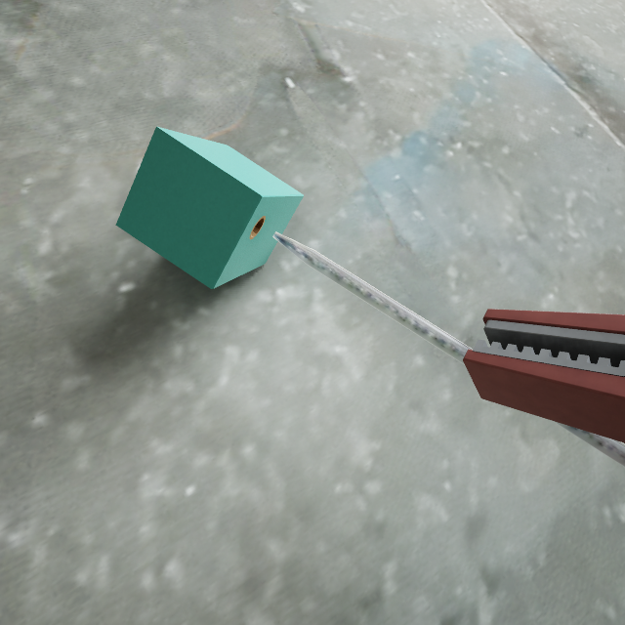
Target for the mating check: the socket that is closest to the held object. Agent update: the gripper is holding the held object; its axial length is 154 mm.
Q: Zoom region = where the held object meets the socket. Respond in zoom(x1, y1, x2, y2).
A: zoom(210, 200, 330, 320)
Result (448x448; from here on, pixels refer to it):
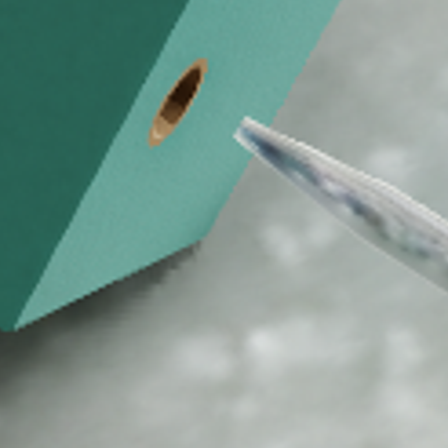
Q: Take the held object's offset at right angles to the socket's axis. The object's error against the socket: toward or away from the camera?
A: Toward
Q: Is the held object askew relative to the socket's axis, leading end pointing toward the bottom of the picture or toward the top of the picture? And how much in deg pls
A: Down, 1°
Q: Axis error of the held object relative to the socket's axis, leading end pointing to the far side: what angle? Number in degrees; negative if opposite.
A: 4
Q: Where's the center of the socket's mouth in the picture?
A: x=177, y=102
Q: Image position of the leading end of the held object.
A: x=241, y=128
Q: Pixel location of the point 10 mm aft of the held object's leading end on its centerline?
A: x=338, y=189
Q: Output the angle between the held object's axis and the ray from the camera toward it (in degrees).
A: 74°
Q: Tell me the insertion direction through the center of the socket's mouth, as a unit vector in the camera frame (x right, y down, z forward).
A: [-0.83, -0.55, 0.04]
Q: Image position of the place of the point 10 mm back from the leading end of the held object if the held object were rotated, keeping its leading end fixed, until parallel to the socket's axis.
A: x=337, y=192
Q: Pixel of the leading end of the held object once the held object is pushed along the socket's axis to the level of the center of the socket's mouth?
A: x=173, y=83
